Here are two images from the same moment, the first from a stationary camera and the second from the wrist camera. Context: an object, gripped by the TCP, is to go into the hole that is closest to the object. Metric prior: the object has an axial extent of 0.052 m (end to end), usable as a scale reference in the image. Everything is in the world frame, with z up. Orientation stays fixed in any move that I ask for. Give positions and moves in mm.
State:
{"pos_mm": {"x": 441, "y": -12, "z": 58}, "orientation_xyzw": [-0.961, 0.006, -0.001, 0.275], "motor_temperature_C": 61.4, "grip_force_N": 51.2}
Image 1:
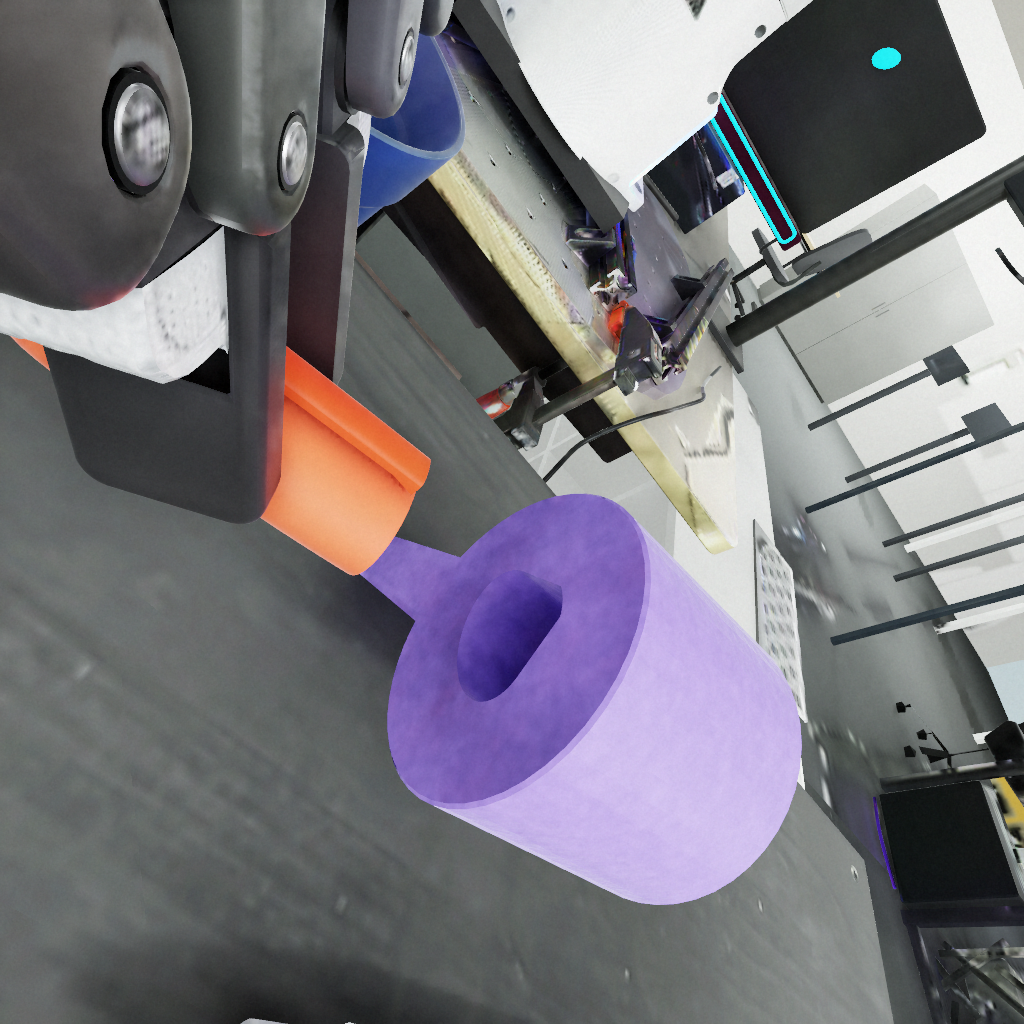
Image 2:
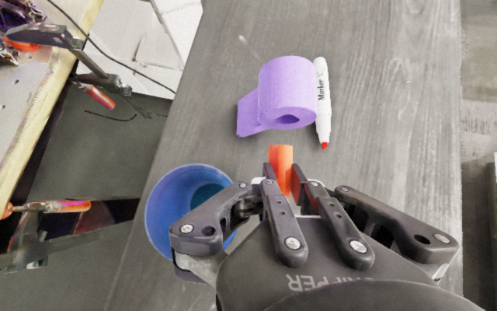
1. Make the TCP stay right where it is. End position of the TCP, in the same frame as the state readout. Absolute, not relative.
{"x": 441, "y": -12, "z": 58}
